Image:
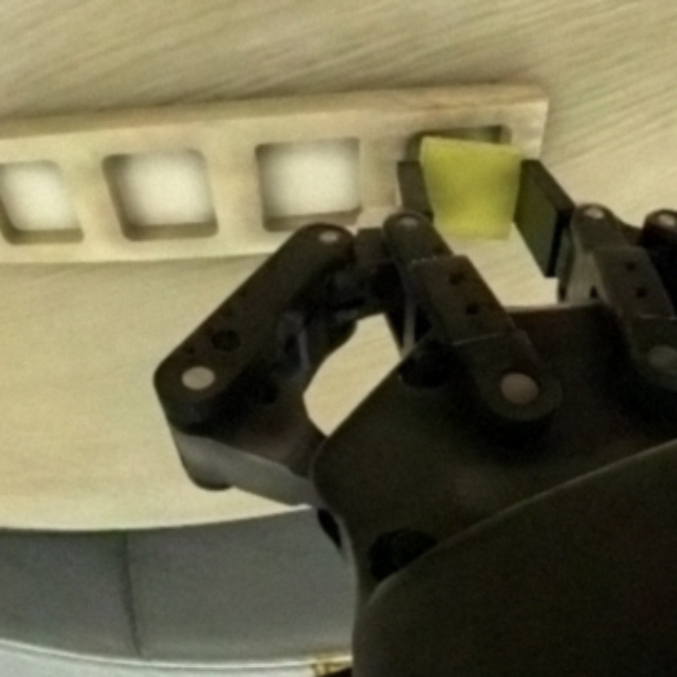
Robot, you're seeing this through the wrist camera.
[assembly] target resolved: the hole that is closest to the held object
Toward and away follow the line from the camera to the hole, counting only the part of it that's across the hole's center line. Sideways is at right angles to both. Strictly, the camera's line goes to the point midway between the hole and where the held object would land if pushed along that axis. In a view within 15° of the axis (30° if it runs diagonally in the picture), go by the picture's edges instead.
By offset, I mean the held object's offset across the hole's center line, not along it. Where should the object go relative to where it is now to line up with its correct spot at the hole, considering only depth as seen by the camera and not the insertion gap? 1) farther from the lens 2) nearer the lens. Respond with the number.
1

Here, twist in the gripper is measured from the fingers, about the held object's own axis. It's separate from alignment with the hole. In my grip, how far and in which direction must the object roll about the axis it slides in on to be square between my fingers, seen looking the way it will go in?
7° counterclockwise

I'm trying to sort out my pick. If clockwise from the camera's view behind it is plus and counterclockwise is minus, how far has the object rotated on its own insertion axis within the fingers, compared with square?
7°

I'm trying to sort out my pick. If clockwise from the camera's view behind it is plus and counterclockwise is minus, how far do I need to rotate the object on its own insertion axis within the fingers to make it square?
-7°

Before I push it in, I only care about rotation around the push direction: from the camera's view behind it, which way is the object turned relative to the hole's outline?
Clockwise

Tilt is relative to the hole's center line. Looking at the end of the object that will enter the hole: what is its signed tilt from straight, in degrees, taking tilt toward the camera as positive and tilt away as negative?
-17°
